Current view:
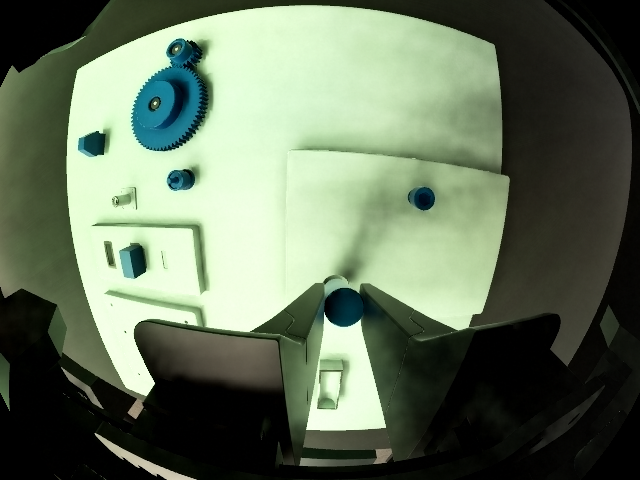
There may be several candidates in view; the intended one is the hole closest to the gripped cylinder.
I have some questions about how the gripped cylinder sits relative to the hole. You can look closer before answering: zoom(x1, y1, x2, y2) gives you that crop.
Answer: zoom(280, 210, 450, 380)
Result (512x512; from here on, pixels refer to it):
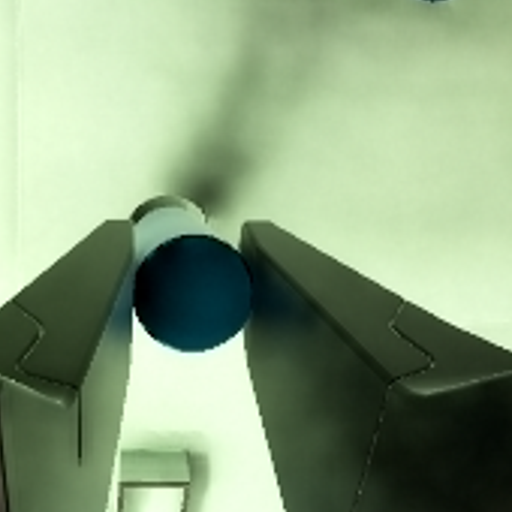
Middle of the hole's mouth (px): (166, 233)
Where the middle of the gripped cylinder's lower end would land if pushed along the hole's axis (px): (167, 228)

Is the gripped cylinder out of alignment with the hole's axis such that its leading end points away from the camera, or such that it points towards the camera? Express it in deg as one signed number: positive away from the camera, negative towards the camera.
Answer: 20

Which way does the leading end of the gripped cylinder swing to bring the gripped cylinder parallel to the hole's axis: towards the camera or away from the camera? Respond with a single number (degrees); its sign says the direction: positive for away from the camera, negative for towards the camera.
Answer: -20
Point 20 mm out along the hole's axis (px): (172, 281)
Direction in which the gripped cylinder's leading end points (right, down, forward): [0.01, 0.09, 1.00]
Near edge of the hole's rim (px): (162, 196)

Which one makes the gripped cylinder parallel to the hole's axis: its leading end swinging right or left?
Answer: Right

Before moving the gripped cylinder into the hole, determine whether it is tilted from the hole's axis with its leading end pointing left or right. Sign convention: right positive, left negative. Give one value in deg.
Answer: -3
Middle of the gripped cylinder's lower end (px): (170, 247)

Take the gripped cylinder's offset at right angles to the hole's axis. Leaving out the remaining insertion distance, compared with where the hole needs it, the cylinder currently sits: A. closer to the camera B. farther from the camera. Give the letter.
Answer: A

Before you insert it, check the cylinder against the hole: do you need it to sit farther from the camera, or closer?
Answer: Farther
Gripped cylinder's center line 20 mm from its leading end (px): (177, 261)
